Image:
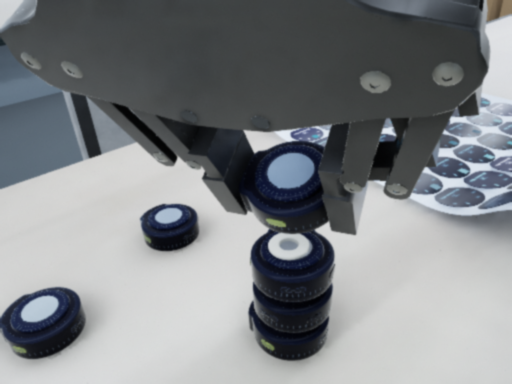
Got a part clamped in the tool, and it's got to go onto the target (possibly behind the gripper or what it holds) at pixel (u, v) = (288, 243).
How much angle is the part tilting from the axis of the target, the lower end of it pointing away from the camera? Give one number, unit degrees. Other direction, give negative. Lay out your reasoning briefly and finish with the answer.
If it were straight, the part would be seen about 58° from end-on
It's seen about 39° from end-on
Its tail end leans 58 - 39 = 19° toward the camera, so its lower end points away from the camera
=> +19

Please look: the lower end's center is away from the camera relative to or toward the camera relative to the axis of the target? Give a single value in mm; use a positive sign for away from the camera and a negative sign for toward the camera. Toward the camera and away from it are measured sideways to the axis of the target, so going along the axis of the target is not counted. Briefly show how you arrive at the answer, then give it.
Lower end at (293, 195), target at (288, 243)
Gap along the axis ≈ 20.4 mm
Pushed straight on, it lands at (294, 246)
Its miss has a component of 2.6 px toward the camera
Scale that way ≈ 1.85 px/mm
Offset = 2.6 / 1.85 = 1.4 mm
=> -1.4

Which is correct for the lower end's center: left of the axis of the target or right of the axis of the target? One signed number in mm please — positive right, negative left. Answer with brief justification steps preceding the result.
Lower end at (293, 195), target at (288, 243)
Gap along the axis ≈ 20.4 mm
Pushed straight on, it lands at (294, 246)
Its miss has a component of 5.7 px right
Scale that way ≈ 2.94 px/mm
Offset = 5.7 / 2.94 = 1.9 mm
=> +1.9

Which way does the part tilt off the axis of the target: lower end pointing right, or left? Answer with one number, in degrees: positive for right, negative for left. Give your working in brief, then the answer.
Lower end at (293, 195)
10 mm back along its center line: (288, 174)
If it were straight, that would be at (293, 167)
The difference has a component of 5.0 px left
At about 3.35 px/mm, that's 5.0 / 3.35 = 1.5 mm
Its tail end leans asin(1.5 / 10) = 9° that way, so its lower end points right
=> +9

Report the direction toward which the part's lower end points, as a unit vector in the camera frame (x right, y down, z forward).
[0.22, 0.62, 0.75]

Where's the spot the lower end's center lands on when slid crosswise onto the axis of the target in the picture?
(287, 192)
